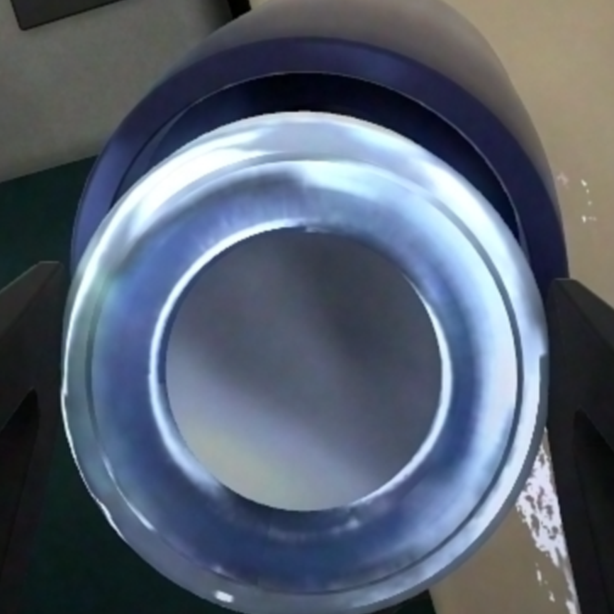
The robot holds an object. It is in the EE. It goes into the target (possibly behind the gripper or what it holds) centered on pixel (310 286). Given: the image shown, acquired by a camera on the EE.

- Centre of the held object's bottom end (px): (302, 335)
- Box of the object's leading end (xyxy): [81, 112, 525, 561]
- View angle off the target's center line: 22 deg
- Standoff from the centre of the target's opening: 8.3 mm
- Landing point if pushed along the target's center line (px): (309, 310)
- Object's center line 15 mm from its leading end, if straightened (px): (287, 388)
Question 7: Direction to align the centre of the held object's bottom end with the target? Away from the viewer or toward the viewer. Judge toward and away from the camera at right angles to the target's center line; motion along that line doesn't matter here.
Toward
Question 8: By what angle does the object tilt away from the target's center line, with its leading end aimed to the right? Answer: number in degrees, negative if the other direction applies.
-5
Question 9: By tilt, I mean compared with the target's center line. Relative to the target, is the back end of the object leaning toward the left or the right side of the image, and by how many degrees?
Toward the right side, 5 degrees
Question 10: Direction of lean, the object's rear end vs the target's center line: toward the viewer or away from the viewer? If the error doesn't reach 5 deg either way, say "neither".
Toward
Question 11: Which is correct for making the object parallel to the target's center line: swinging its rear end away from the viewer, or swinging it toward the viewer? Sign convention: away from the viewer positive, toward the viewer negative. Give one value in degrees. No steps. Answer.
10
